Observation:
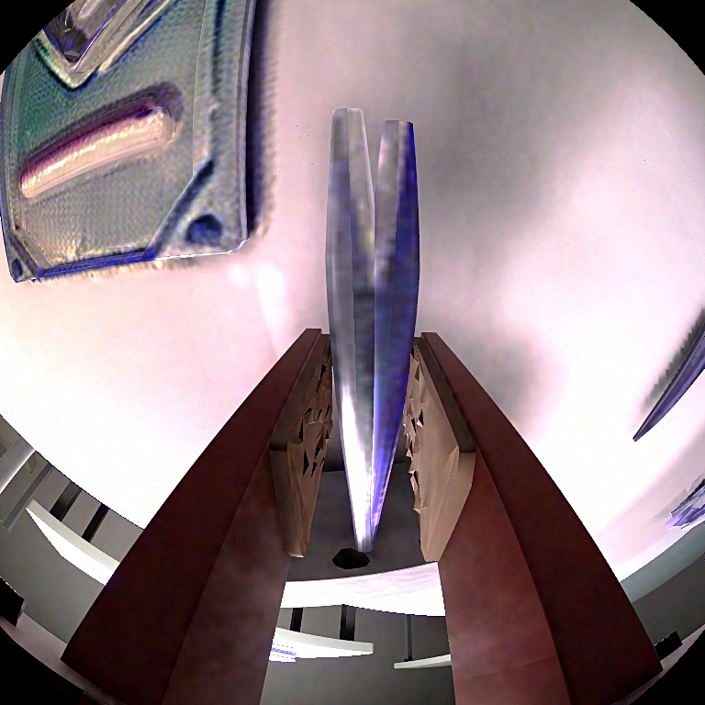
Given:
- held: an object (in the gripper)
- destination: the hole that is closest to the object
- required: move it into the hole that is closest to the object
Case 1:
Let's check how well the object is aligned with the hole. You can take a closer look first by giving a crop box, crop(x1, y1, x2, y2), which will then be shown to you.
crop(290, 500, 420, 630)
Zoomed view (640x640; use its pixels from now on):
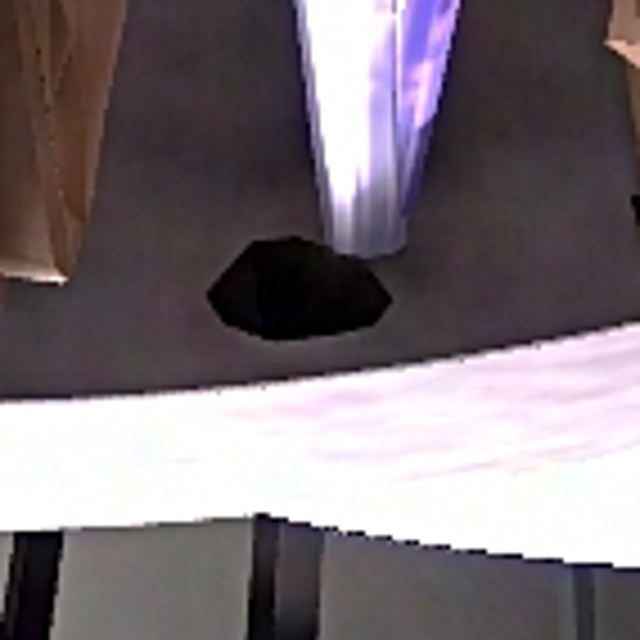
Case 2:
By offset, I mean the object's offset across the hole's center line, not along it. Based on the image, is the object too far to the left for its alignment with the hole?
No
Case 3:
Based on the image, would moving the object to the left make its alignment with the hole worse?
No
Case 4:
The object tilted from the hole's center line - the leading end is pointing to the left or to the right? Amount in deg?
0 degrees
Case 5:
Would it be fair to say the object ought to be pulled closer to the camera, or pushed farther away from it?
pulled
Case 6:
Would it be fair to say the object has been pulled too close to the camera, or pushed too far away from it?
pushed
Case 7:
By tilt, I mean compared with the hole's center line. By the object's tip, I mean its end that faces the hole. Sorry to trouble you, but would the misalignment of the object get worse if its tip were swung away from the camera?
No
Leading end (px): [366, 240]
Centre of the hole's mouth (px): [297, 287]
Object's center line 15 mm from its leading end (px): [370, 134]
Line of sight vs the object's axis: 30 degrees
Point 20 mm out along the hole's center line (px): [291, 165]
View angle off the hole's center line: 23 degrees
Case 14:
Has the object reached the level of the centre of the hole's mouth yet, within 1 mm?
Yes
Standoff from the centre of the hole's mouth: 0 mm
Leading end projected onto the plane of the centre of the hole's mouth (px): [366, 241]
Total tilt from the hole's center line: 4 degrees
